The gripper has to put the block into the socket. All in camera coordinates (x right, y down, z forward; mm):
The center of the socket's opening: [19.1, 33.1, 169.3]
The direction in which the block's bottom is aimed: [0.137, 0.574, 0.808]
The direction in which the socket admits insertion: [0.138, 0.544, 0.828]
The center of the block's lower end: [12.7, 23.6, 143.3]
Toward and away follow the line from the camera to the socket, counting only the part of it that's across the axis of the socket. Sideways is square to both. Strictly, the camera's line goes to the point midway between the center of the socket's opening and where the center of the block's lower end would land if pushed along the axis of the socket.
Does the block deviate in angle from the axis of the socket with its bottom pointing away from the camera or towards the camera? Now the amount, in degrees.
towards, 2°
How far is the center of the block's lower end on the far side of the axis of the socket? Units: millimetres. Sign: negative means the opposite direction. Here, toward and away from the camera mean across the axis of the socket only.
-6.1
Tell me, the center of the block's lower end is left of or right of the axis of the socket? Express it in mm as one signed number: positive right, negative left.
-3.0
